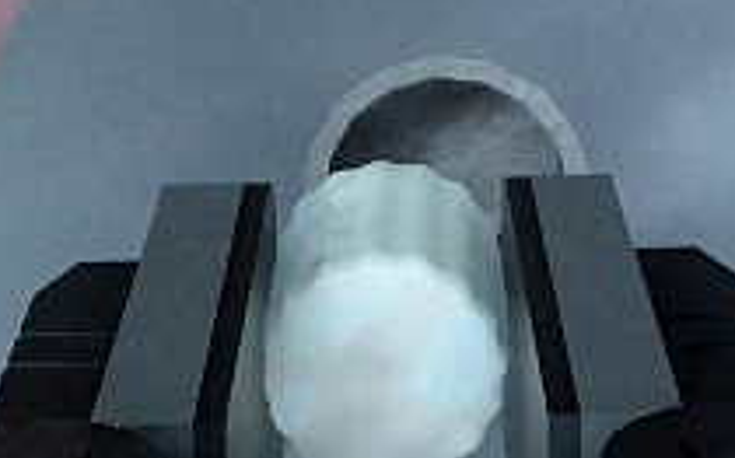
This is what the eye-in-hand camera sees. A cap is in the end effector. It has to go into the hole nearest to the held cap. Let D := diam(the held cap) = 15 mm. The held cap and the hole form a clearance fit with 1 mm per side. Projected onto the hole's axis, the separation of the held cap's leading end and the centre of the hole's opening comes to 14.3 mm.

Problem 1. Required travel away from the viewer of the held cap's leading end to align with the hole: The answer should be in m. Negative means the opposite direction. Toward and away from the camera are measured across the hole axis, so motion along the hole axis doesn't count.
0.0002

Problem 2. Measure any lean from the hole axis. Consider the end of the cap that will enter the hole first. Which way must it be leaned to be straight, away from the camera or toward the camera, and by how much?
Toward the camera, 4°

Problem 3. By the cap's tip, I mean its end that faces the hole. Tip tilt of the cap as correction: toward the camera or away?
As correction, the tip should be tilted 4° toward the camera.
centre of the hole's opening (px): (446, 192)
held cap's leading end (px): (389, 268)
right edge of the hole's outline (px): (568, 197)
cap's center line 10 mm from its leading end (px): (386, 322)
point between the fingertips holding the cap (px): (390, 369)
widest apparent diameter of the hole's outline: 243 px
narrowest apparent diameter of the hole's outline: 223 px
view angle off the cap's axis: 19°
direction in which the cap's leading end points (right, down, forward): [0.00, -0.16, 0.99]
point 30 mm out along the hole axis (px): (443, 380)
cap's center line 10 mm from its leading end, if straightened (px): (384, 333)
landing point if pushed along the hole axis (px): (394, 187)
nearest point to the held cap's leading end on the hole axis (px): (445, 273)
